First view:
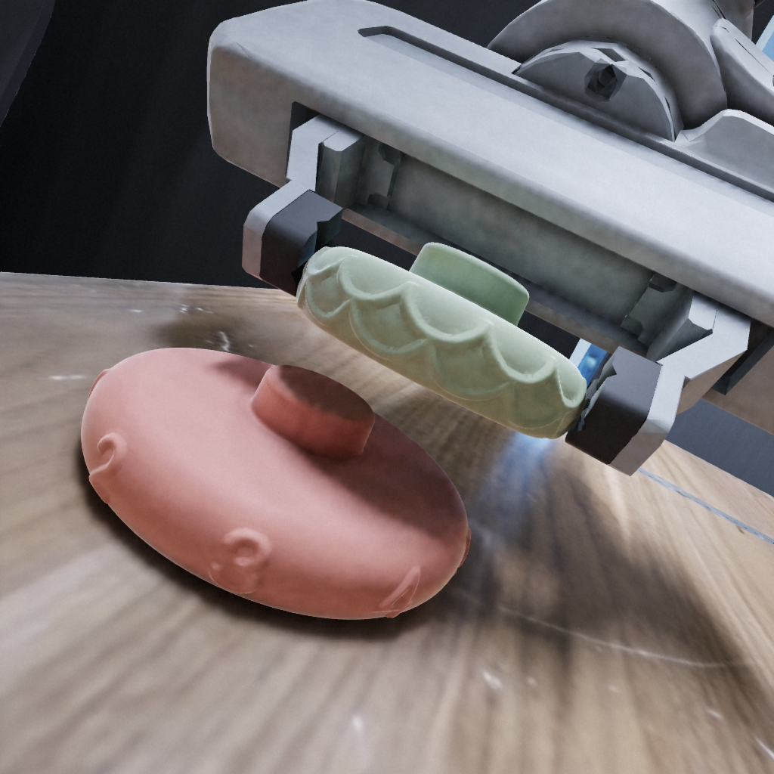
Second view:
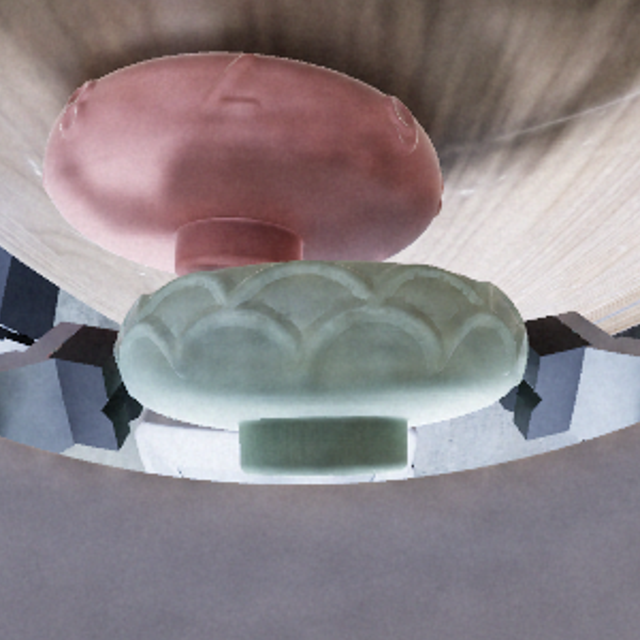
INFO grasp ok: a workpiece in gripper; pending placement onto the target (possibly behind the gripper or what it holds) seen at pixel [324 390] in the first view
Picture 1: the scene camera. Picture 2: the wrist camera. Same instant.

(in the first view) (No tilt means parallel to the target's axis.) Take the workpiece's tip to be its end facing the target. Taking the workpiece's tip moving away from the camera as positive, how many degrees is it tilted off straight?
-8°
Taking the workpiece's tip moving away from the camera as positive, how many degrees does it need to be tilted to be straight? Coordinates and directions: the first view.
8°
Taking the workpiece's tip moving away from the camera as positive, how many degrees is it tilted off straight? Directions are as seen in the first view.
-8°
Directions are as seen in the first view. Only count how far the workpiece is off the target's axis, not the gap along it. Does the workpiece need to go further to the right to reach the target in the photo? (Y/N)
N
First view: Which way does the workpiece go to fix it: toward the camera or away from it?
Toward the camera, 6.4 mm.
